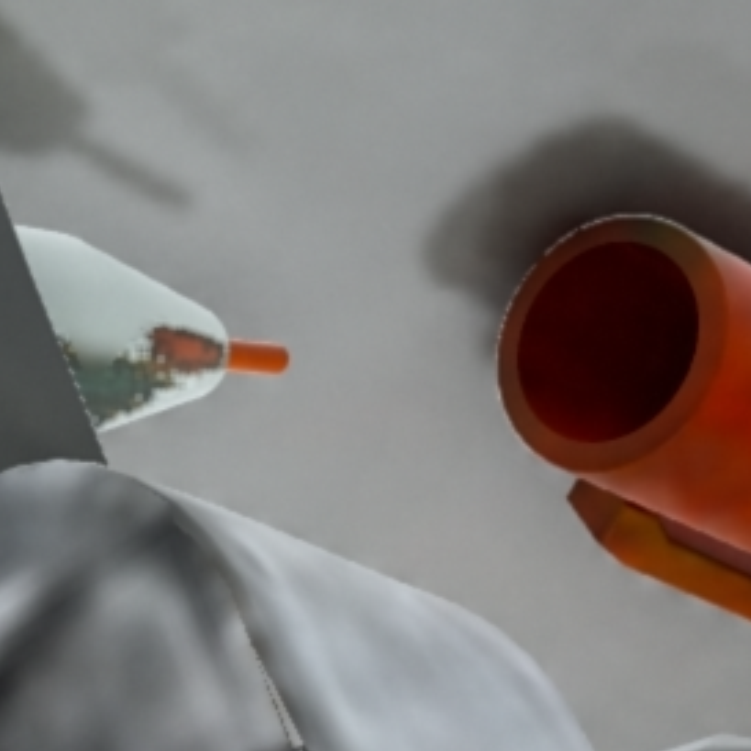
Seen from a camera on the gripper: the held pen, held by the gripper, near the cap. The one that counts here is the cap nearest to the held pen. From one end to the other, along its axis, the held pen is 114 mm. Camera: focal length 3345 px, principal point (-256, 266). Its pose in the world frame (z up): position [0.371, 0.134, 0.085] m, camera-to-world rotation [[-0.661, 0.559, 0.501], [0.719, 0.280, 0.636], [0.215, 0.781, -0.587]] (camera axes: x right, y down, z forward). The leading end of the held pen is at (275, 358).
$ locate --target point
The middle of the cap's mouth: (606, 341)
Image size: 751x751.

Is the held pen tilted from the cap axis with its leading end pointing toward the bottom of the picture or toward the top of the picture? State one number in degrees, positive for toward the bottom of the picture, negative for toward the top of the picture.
-8

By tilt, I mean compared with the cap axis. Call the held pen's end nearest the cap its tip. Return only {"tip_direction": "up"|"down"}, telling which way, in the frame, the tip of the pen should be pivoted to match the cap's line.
{"tip_direction": "down"}

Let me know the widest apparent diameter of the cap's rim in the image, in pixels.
211

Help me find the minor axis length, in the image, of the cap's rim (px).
170

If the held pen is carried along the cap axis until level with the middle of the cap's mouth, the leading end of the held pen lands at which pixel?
(473, 445)

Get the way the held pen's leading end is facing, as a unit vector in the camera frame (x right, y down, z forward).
[0.59, 0.06, 0.80]

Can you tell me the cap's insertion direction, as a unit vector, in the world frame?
[0.00, 1.00, 0.01]

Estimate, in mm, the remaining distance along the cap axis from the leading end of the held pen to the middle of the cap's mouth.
14.9 mm

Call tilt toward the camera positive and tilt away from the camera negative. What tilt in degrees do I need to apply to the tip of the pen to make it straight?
+16°

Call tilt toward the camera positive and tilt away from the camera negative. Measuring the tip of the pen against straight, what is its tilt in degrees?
-16°

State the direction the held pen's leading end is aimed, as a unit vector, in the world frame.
[0.04, 0.95, -0.30]

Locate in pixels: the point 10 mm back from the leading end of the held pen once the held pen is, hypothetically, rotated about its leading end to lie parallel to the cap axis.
(128, 294)

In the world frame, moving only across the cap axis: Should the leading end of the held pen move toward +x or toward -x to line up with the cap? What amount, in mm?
8.1 mm -x

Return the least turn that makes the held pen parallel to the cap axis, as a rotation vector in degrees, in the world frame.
[18, 0, 3]

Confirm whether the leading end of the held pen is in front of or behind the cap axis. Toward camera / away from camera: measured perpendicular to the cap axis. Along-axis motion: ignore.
behind
